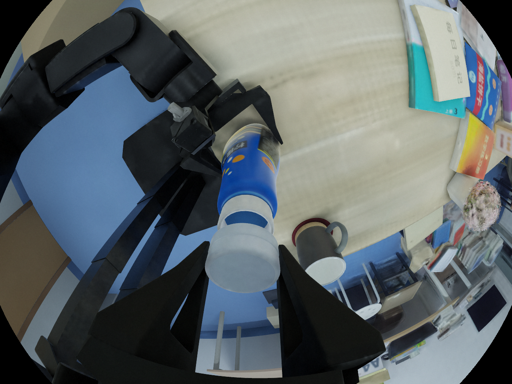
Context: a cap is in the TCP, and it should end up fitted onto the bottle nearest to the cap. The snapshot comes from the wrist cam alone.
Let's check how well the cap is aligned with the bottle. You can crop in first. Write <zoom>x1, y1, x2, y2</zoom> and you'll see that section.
<zoom>180, 170, 300, 290</zoom>
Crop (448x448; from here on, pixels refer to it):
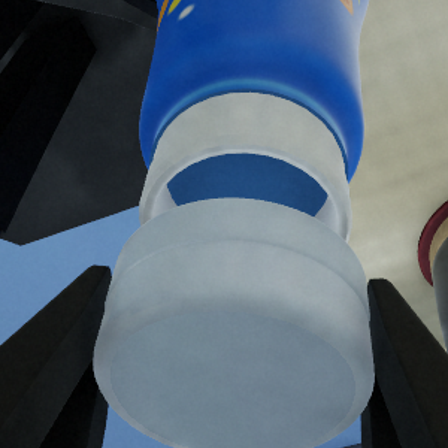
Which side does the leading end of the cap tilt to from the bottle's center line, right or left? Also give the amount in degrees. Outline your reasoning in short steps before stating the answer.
Leading end at [239, 294]
20 mm back along its center line: [231, 392]
If it were straight, that would be at [233, 390]
The difference has a component of 1.6 px left
At about 7.07 px/mm, that's 1.6 / 7.07 = 0.2 mm
Its back end leans asin(0.2 / 20) = 1° that way, so its leading end points right
So: right, 1 degree
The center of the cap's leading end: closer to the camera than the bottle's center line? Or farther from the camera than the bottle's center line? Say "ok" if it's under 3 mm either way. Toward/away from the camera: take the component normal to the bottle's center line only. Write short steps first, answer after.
Leading end at [239, 294], bottle at [244, 230]
Gap along the axis ≈ 7.1 mm
Pushed straight on, it lands at [241, 265]
Its miss has a component of 35.0 px farther from the camera
Scale that way ≈ 4.49 px/mm
Offset = 35.0 / 4.49 = 7.8 mm
So: farther
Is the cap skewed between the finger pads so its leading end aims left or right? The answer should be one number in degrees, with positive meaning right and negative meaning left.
0
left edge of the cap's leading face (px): [114, 282]
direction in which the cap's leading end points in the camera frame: [0.01, -0.48, 0.88]
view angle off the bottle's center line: 40 degrees
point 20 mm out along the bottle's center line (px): [238, 319]
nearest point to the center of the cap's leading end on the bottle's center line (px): [242, 258]
